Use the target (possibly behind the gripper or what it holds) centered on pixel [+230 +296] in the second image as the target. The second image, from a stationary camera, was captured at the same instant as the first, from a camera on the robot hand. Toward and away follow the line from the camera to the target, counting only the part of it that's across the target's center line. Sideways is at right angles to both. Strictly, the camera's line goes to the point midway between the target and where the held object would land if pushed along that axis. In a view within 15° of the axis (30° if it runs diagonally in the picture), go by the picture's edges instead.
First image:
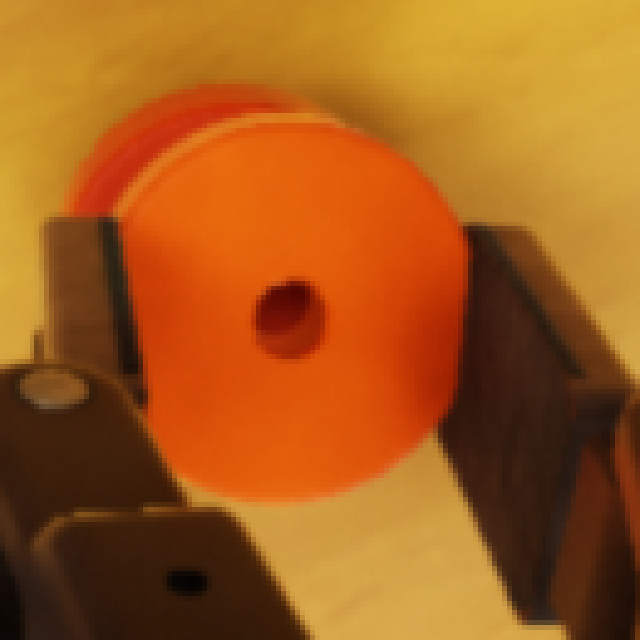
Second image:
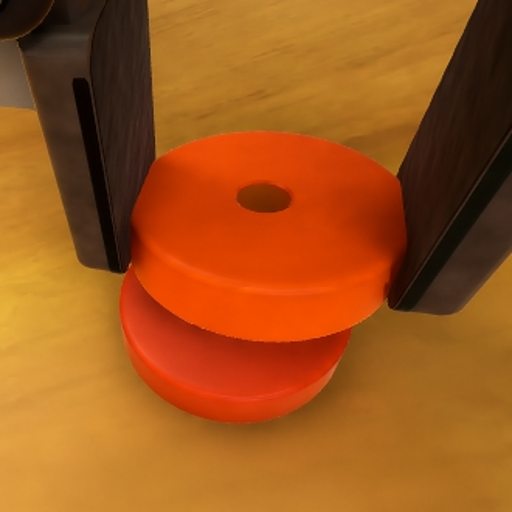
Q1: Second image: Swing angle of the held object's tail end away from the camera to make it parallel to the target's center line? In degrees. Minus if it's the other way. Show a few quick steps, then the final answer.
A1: If it were straight, the held object would be seen about 39° from end-on
It's seen about 50° from end-on
Its tail end leans 50 - 39 = 11° further from the camera, so its leading end points nearer to the camera
So: -11
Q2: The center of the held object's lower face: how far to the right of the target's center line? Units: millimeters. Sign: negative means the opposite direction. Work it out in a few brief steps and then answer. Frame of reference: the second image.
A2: Leading end at (253, 250), target at (230, 296)
Gap along the axis ≈ 10.4 mm
Pushed straight on, it lands at (246, 290)
Its miss has a component of 15.6 px to the right
Scale that way ≈ 6.47 px/mm
Offset = 15.6 / 6.47 = 2.4 mm
So: 2.4
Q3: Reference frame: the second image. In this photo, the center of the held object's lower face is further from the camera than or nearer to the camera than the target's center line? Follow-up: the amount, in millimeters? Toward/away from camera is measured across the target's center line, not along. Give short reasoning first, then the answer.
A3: The second image: leading end at (253, 250), target at (230, 296)
The first image: leading end at (273, 298), target at (234, 276)
Let g be the gap along the axis, d the offset away from the second image's camera, and s the offset to the right in the second image
s ≈ 2.4 mm
In the second image it looks 7.3 mm out along the axis: 0.57 g + 0.82 d - 0.02 s = 7.3
In the first image it looks 3.3 mm out along the axis: 0.38 g - 0.85 d + 0.35 s = 3.3
Solving: g = 10.4 mm, d = 1.7 mm
So: 1.7 mm further
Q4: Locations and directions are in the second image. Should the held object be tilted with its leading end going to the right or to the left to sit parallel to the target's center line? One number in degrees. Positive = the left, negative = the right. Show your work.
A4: Leading end at (253, 250)
10 mm back along its center line: (264, 194)
If it were straight, that would be at (262, 203)
The difference has a component of 0.7 px to the right
At about 7.95 px/mm, that's 0.7 / 7.95 = 0.1 mm
Its tail end leans asin(0.1 / 10) = 1° that way, so its leading end points to the left
So: -1
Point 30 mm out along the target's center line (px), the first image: (276, 399)
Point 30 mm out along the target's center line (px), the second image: (249, 155)
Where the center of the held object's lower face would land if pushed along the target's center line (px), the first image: (259, 261)
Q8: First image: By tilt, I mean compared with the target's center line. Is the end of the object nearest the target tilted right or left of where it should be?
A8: left
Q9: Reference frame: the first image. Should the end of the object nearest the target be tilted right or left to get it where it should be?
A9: right
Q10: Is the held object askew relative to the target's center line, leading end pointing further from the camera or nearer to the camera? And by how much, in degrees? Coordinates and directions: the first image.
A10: 10 degrees further
